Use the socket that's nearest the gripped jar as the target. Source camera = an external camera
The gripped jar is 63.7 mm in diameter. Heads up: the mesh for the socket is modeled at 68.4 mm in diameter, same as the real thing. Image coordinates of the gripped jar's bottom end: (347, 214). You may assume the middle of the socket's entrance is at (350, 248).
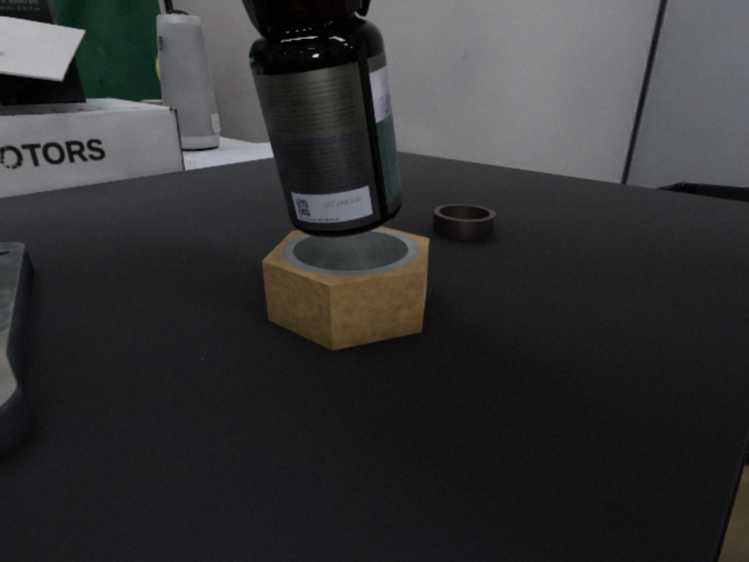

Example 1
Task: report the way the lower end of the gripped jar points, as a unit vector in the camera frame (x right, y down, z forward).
[0.14, 0.83, 0.54]

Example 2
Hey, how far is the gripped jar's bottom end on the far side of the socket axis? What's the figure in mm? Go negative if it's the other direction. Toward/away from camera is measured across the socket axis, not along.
-4.9

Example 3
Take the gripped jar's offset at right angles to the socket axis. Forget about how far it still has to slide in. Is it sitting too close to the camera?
Yes

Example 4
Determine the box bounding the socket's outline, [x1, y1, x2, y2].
[292, 230, 407, 270]

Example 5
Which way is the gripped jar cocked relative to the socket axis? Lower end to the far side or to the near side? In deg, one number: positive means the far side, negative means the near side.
8

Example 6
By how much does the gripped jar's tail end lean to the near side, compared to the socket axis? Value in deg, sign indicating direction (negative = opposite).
8

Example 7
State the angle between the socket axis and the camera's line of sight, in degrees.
70

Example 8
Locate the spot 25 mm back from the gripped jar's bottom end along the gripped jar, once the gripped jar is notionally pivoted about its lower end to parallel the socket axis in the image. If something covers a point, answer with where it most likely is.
(346, 170)

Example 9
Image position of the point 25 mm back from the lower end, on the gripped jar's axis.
(339, 172)

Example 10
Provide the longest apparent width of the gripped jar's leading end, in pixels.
106

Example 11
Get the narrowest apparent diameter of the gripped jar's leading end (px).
44

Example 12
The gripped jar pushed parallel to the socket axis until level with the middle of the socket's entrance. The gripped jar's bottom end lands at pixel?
(348, 251)

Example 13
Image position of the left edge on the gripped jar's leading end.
(295, 222)

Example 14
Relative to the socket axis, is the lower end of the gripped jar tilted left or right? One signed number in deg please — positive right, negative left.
8

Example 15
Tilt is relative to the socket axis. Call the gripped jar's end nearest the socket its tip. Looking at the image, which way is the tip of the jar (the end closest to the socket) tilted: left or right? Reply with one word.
right

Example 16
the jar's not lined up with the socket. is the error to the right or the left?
to the left

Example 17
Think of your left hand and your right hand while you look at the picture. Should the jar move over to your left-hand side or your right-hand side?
It should move over to the right-hand side.

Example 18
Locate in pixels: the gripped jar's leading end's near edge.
(349, 238)

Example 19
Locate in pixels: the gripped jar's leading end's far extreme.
(346, 194)

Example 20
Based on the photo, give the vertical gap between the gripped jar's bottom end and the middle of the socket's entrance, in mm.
22.2
